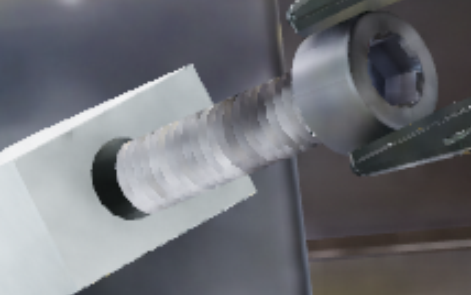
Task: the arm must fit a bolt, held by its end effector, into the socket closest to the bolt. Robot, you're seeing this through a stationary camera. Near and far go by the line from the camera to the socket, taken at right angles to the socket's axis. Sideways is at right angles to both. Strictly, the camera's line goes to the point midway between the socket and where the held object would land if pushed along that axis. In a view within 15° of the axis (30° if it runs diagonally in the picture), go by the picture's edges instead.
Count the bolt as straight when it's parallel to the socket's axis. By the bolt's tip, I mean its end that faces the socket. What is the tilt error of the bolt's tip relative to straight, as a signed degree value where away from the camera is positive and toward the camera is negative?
-14°

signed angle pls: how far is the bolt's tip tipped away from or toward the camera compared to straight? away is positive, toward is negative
-14°
